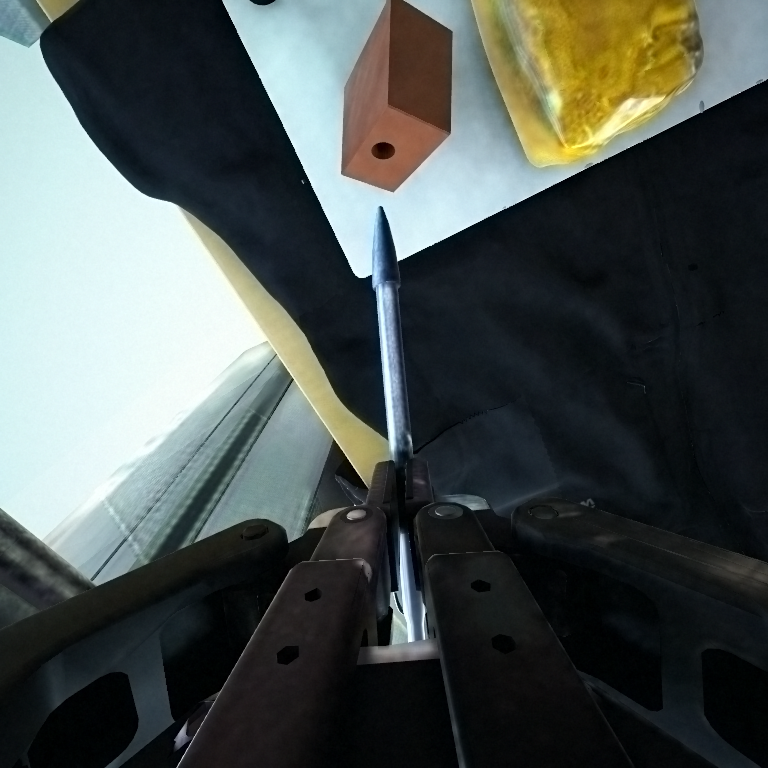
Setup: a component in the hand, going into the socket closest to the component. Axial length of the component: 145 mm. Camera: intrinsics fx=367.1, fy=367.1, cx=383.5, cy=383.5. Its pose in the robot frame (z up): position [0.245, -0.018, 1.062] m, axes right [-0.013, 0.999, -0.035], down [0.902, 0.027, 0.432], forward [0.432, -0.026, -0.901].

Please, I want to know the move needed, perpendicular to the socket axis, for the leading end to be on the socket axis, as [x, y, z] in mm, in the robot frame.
[2.7, 0.2, -4.8]
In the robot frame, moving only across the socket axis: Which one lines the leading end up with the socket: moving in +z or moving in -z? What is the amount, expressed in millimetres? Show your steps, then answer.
Move right ≈ 0.5 mm, along [0.02, 1.00, -0.04]
Move away from the camera ≈ 5.5 mm, along [0.49, -0.05, -0.87]
z: 0.5 × -0.04 + 5.5 × -0.87 = -4.8 mm
=> -z, 4.8 mm
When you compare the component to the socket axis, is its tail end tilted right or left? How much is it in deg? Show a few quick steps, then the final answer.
Leading end at (380, 207)
50 mm back along its center line: (391, 345)
If it were straight, that would be at (375, 347)
The difference has a component of 15.6 px right
At about 2.94 px/mm, that's 15.6 / 2.94 = 5.3 mm
Its tail end leans asin(5.3 / 50) = 6° that way, so its leading end points left
=> Right, 6 deg
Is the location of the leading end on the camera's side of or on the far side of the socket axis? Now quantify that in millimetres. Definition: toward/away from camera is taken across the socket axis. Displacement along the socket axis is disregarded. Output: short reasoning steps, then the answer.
Leading end at (380, 207), socket at (383, 151)
Gap along the axis ≈ 25.0 mm
Pushed straight in, it lands at (382, 140)
Its miss has a component of 10.7 px towards the camera
Scale that way ≈ 1.94 px/mm
Offset = 10.7 / 1.94 = 5.5 mm
=> Camera's side, 5.5 mm
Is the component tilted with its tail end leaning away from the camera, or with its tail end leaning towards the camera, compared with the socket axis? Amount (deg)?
Towards, 4 deg
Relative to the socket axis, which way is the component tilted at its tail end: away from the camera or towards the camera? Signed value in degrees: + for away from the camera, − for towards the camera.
-4
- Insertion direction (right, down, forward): [0.03, -1.00, 0.06]
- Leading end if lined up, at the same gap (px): (381, 215)
